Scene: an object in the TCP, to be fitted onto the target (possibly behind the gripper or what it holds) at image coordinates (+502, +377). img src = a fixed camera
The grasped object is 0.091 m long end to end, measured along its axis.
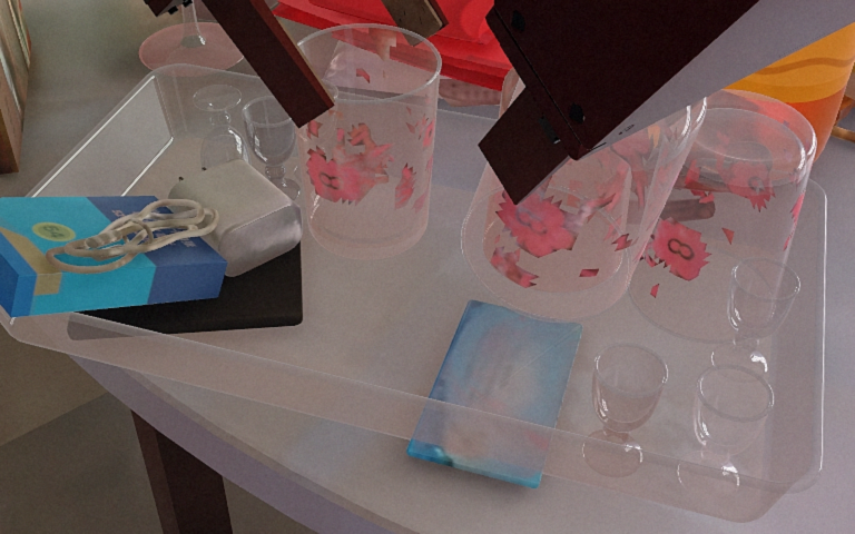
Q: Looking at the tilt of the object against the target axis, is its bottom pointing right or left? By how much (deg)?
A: 10 deg left
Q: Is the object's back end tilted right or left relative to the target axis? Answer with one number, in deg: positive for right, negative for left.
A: 10
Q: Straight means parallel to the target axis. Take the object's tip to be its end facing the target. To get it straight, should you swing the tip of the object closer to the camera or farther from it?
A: closer
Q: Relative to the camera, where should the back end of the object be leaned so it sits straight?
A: Away from the camera
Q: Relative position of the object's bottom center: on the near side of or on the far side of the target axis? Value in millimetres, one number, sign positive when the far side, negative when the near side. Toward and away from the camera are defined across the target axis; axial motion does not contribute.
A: 12.0
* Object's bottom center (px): (546, 250)
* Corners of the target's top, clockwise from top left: (468, 297), (585, 323), (542, 473), (409, 438)
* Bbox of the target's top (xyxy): [409, 297, 585, 473]
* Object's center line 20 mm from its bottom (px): (560, 217)
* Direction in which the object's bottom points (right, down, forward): [-0.17, 0.59, 0.79]
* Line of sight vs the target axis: 43 deg
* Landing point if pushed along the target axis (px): (532, 360)
